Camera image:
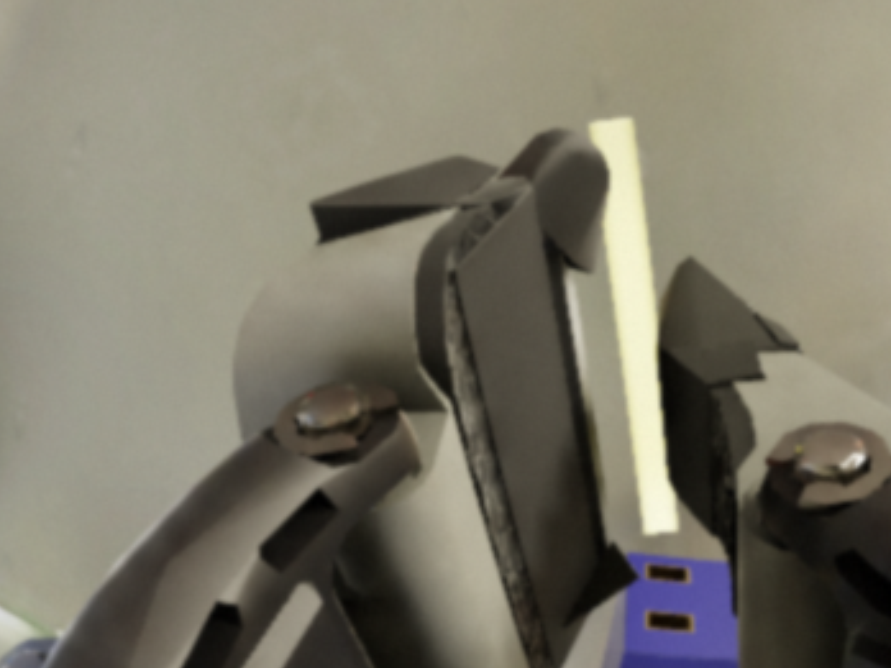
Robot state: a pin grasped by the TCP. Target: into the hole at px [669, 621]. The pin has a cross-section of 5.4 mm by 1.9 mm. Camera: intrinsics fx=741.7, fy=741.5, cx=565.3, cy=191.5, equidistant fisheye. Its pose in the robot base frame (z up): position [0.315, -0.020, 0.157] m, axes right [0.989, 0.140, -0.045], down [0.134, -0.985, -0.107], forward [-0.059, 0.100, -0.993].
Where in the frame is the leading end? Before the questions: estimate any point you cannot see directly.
[660, 528]
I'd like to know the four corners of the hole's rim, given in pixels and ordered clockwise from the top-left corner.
[648, 611], [689, 615], [690, 631], [648, 627]
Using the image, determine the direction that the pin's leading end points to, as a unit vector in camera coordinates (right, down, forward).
[0.15, 0.95, 0.28]
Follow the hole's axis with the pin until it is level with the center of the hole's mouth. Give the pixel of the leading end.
[638, 619]
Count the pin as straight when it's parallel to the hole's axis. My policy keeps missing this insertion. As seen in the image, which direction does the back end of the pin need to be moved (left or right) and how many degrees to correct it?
Right, 14 degrees
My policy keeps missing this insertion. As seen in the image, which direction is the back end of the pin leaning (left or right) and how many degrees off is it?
Left, 14 degrees
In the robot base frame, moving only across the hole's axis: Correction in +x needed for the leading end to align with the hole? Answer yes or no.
Yes
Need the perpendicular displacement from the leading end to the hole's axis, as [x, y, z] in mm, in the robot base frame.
[5.6, 0.1, -0.3]
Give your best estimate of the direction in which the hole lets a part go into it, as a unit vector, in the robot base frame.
[0.00, -0.95, -0.30]
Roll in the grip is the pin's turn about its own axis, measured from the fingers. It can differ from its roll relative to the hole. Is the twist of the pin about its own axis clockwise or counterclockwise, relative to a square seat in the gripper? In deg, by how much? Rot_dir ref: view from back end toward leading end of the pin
Hard to tell from this view: somewhere between 2 degrees clockwise and 28 degrees counterclockwise. I'd look again from closer, or from another side.
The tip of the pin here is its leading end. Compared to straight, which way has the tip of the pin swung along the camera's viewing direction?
Away from the camera
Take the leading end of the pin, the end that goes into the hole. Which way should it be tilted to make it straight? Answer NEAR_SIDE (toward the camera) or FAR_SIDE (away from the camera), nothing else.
NEAR_SIDE
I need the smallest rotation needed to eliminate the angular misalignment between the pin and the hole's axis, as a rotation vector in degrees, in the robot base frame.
[-6, 5, -14]
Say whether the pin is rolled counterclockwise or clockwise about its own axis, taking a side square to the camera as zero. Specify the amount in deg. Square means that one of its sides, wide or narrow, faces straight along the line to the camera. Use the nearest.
Unclear from this view: probably between 6 degrees clockwise and 24 degrees counterclockwise. I'd look again from closer, or from another side.
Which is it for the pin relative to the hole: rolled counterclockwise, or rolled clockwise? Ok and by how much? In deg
Unclear from this view: probably between 13 degrees clockwise and 18 degrees counterclockwise. A closer look or another angle would help.
